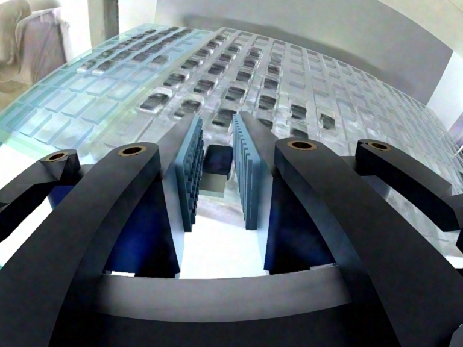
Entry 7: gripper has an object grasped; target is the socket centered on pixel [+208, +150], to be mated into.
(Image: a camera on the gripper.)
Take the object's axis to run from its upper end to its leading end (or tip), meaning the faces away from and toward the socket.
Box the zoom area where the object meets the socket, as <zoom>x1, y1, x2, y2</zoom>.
<zoom>80, 40, 310, 270</zoom>
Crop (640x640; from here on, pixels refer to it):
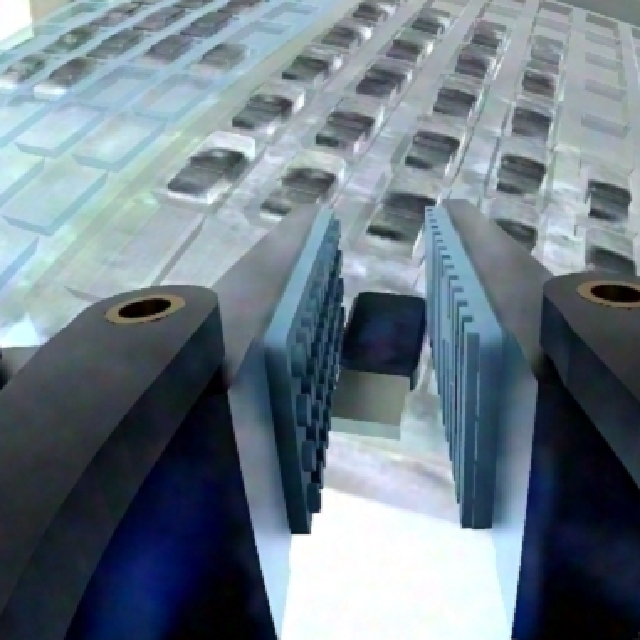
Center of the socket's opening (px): (358, 307)
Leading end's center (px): (380, 373)
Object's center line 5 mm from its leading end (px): (379, 355)
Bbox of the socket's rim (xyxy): [285, 247, 421, 379]
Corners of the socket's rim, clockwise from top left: (340, 247), (421, 269), (380, 379), (285, 351)
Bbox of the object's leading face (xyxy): [332, 314, 428, 444]
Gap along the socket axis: 5.4 mm
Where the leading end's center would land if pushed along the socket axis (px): (377, 391)
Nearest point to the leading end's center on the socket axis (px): (360, 288)
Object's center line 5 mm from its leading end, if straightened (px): (384, 355)
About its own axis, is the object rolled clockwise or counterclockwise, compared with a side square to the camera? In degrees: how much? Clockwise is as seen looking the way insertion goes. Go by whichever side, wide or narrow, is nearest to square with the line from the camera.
Clockwise, 13.6°
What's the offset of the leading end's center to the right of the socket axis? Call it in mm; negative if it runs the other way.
6.2
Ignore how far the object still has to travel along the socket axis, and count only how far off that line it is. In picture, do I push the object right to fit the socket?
No
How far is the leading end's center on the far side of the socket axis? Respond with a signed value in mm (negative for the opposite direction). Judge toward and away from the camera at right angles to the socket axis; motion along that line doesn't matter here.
-21.8
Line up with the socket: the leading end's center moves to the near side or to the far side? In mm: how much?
Far side, 21.8 mm
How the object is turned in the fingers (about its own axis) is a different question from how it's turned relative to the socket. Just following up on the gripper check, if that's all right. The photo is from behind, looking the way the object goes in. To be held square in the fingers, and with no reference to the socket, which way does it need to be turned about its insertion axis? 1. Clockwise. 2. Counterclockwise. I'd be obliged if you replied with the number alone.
2
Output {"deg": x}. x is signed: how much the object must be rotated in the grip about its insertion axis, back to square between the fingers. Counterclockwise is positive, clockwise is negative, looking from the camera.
{"deg": 11.3}
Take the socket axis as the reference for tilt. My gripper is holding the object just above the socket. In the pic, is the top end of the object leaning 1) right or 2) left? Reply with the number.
2
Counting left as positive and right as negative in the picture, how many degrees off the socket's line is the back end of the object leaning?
8.7°
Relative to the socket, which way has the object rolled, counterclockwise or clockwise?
Counterclockwise
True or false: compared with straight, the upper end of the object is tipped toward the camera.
True
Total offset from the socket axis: 22.7 mm
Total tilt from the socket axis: 9.0°
